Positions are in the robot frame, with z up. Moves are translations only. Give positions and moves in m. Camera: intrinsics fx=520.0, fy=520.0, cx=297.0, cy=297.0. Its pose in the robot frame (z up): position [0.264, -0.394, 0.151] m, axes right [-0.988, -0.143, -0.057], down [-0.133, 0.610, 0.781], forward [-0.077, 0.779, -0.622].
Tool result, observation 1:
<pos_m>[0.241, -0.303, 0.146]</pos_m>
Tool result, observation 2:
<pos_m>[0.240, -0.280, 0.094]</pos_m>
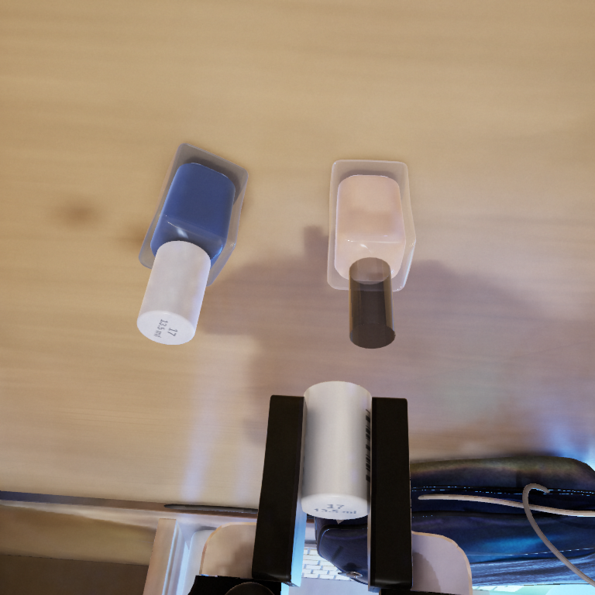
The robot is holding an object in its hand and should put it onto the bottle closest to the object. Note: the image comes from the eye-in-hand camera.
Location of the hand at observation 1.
[0.241, -0.303, 0.146]
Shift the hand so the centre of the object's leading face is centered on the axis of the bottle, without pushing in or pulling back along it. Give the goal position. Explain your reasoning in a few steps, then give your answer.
Now at [0.240, -0.280, 0.094]
Move by [-0.011, 0.003, 0.000]
x: 0.240 - 0.011 = 0.229
y: -0.280 + 0.003 = -0.277
z: 0.094 + 0.000 = 0.094
So: [0.229, -0.277, 0.094]
